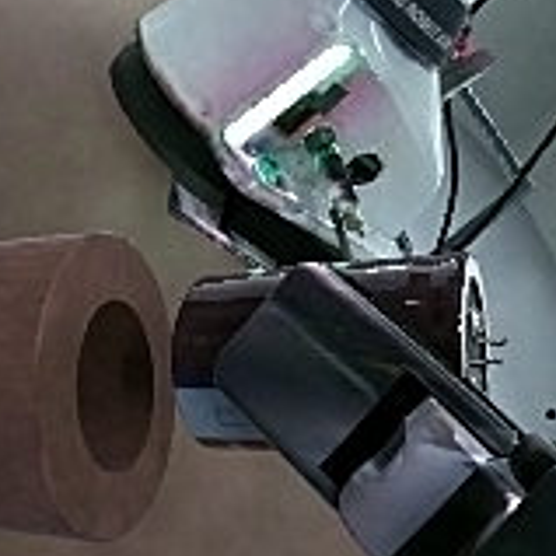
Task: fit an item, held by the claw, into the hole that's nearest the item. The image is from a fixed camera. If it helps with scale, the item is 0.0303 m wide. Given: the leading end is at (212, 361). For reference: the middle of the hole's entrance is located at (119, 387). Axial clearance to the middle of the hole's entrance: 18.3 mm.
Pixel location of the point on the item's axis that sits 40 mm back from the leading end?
(443, 353)

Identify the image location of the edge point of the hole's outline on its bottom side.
(119, 474)

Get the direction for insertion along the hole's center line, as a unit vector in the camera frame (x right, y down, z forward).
[-0.89, 0.08, 0.44]

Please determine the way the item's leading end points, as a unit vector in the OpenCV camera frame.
[-0.82, 0.09, 0.57]

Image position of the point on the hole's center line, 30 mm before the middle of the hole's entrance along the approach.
(279, 385)

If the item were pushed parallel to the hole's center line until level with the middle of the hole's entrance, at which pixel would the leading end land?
(117, 363)

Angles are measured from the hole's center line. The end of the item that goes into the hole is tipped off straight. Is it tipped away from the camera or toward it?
away

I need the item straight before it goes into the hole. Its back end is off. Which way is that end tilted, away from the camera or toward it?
Toward the camera.

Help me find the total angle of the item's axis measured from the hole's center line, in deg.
9°
